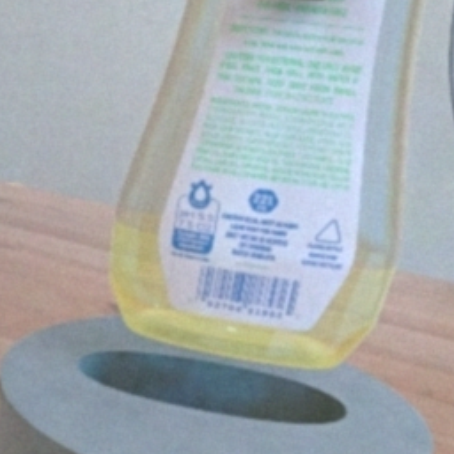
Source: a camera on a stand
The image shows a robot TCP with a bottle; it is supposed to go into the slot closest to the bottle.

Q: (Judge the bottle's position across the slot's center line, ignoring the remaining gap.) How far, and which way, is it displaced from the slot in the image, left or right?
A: 3.4 mm right
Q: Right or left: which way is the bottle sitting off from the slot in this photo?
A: right
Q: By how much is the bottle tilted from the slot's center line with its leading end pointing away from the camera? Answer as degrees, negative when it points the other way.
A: 0
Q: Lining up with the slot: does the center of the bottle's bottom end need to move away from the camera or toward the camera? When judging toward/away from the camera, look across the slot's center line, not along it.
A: Toward
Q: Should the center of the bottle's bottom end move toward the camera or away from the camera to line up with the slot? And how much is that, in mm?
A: Toward, 5.7 mm
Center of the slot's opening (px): [208, 384]
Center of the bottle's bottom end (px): [230, 337]
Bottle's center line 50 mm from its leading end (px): [267, 163]
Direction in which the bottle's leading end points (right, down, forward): [-0.12, 0.93, 0.35]
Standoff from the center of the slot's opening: 13.6 mm
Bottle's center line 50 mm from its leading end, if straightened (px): [264, 162]
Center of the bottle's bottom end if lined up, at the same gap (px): [216, 341]
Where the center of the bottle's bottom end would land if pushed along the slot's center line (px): [221, 379]
